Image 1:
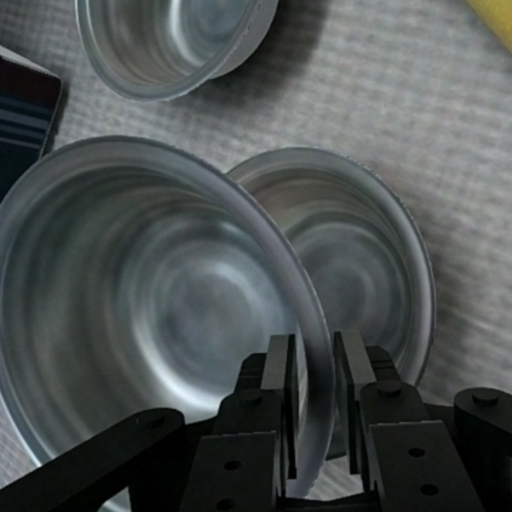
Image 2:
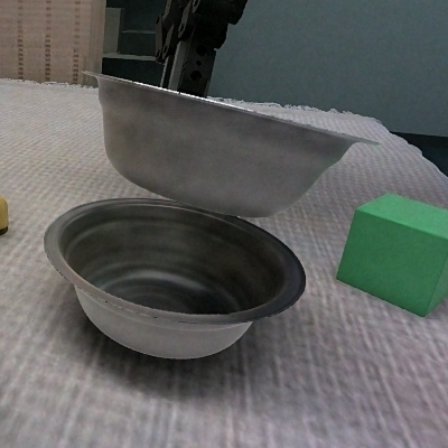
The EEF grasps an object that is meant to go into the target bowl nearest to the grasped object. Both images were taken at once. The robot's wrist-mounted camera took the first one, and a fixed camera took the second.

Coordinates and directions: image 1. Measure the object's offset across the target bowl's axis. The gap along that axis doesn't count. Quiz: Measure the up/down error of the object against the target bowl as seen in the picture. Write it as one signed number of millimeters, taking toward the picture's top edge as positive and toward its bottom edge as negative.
-3 mm
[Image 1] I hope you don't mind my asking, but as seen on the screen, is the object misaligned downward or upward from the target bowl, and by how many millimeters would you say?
Downward, 3 mm
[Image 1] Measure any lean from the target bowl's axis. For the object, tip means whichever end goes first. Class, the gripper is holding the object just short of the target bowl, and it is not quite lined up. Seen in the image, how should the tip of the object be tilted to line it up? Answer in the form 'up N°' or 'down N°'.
down 13°
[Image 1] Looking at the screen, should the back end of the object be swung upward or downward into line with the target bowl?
upward
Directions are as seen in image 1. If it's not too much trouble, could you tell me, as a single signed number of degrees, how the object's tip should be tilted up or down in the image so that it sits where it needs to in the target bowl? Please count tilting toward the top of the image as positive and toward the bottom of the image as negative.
-13°
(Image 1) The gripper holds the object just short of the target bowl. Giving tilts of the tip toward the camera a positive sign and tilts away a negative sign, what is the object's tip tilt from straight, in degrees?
-6°
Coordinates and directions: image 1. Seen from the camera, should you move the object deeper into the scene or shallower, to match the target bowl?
Shallower
